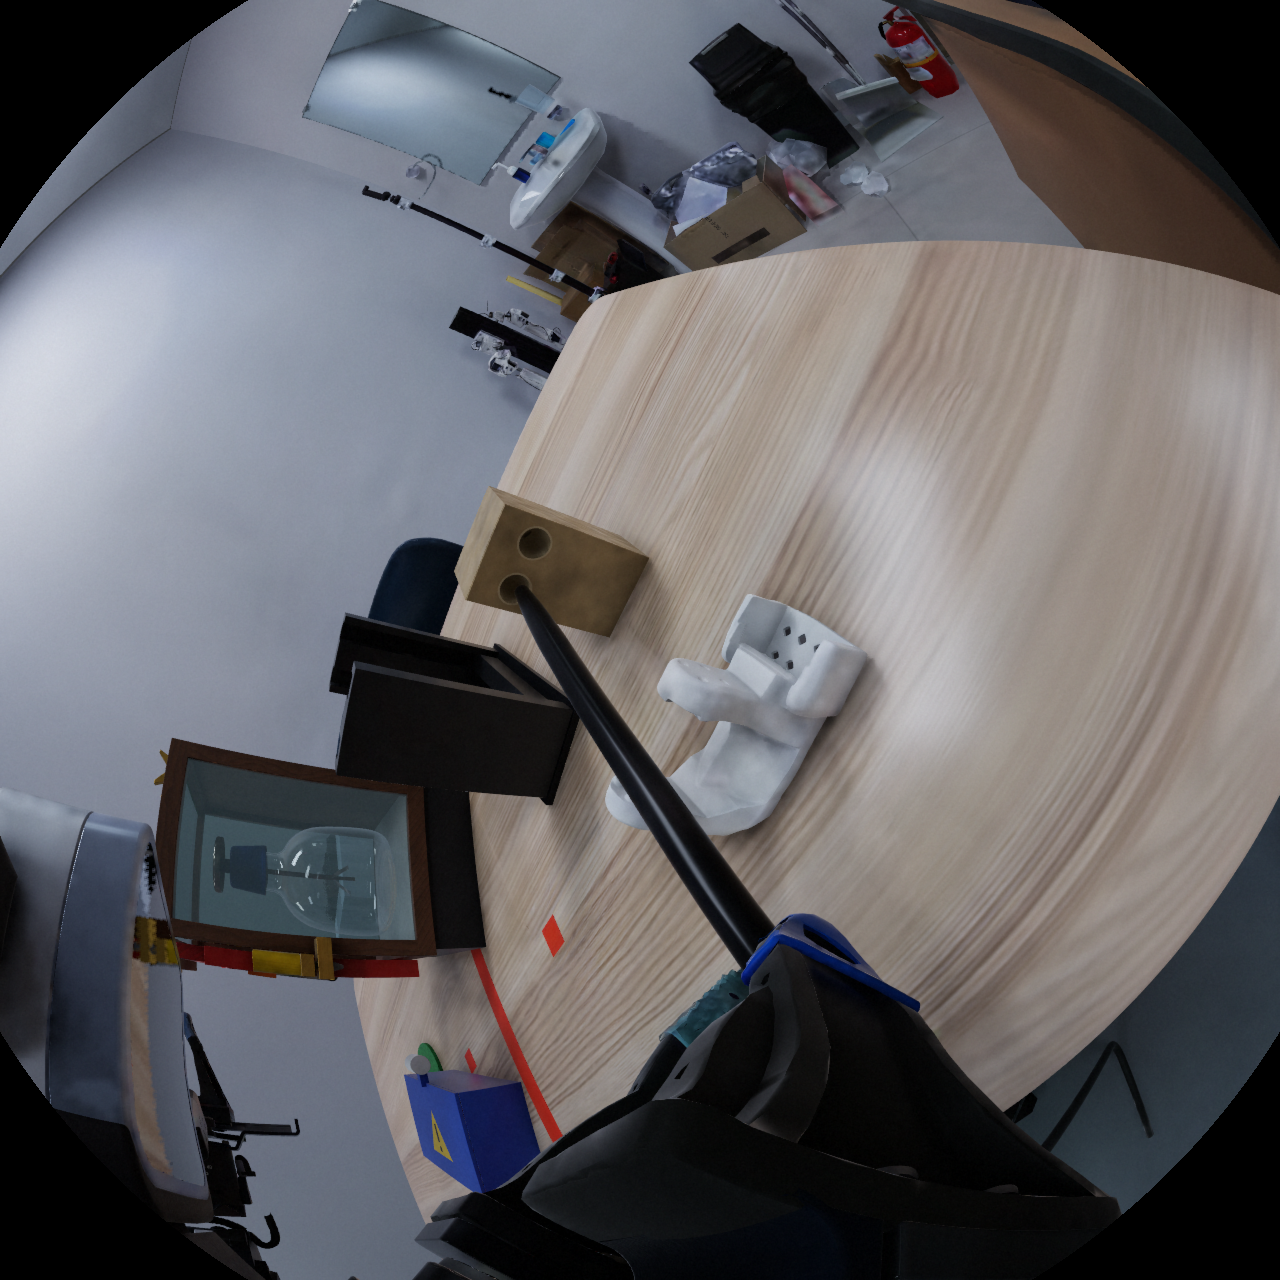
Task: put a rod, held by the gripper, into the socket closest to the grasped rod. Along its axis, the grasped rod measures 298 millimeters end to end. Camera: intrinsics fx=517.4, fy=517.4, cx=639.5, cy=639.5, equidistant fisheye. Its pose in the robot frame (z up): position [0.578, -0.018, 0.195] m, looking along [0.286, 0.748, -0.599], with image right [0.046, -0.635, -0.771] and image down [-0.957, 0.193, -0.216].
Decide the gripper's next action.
Move the rod 3 mm toward the bottom of the picture. Then guide it straight in.
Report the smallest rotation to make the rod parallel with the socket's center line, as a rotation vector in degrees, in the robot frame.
[1, -1, 0]
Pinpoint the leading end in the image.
(521, 590)
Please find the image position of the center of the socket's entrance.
(515, 589)
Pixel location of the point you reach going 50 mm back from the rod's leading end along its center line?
(551, 640)
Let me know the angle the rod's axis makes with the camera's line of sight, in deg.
28°
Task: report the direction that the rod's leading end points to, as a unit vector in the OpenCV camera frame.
[-0.43, -0.48, 0.76]
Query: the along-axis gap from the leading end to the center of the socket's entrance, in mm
9 mm
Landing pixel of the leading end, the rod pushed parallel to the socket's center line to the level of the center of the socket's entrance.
(516, 583)
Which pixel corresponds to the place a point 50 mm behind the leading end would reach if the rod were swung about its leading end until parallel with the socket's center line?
(553, 640)
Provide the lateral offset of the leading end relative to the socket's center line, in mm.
3 mm
